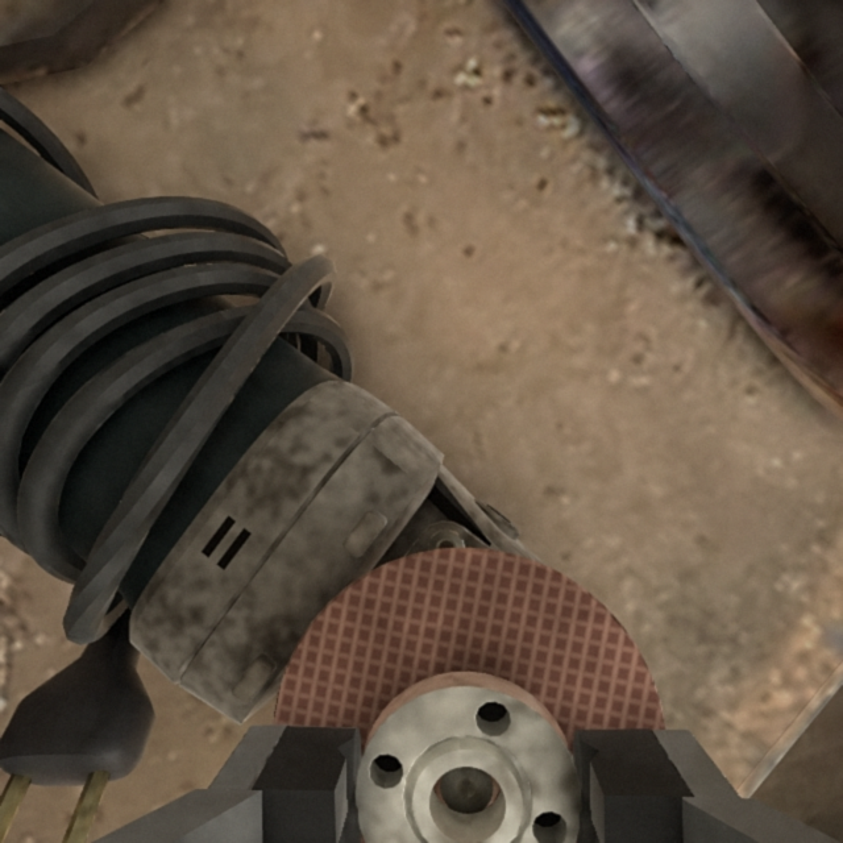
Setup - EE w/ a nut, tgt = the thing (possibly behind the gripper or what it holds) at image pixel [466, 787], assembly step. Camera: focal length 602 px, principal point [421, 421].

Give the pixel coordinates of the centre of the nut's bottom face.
[466, 778]

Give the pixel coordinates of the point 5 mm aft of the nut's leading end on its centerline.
[467, 800]

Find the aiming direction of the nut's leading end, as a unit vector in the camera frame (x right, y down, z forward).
[0.06, 0.01, 1.00]

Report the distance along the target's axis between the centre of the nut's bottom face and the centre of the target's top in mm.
1.4 mm

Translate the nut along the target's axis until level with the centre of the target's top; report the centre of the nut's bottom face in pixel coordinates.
[466, 772]

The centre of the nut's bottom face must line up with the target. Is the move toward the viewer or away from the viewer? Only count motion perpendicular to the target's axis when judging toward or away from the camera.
Away

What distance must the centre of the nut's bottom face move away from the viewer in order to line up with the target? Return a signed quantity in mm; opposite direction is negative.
2.2
